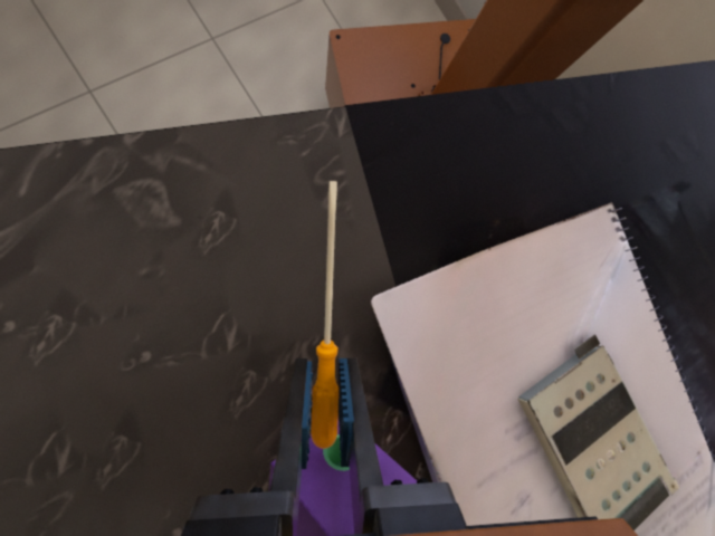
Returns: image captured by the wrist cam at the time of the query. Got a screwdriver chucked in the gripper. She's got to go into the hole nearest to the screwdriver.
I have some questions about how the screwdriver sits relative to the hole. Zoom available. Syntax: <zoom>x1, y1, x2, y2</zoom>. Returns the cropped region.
<zoom>230, 320, 410, 500</zoom>
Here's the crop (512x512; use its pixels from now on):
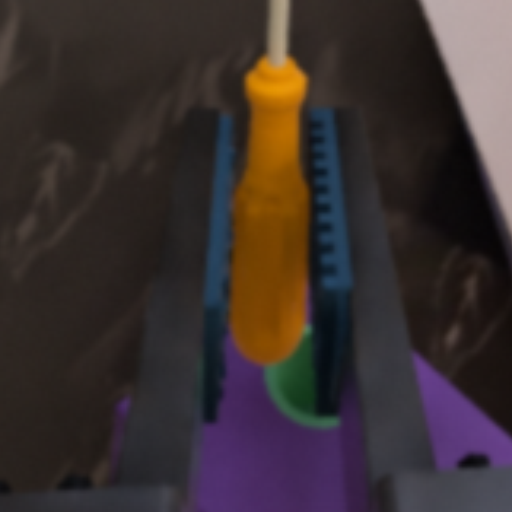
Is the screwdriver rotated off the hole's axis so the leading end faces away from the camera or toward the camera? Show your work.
Leading end at (267, 346)
50 mm back along its center line: (274, 109)
If it were straight, that would be at (299, 131)
The difference has a component of 19.1 px away from the camera
At about 3.97 px/mm, that's 19.1 / 3.97 = 4.8 mm
Its rear end leans asin(4.8 / 50) = 6° that way, so its leading end points toward the camera
Answer: toward
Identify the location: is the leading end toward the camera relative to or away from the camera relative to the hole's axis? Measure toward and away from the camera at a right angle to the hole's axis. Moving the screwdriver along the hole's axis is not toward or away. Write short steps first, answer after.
Leading end at (267, 346), hole at (320, 373)
Gap along the axis ≈ 11.5 mm
Pushed straight in, it lands at (260, 389)
Its miss has a component of 26.8 px toward the camera
Scale that way ≈ 4.85 px/mm
Offset = 26.8 / 4.85 = 5.5 mm
Answer: toward
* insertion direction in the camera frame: [-0.15, 0.92, 0.37]
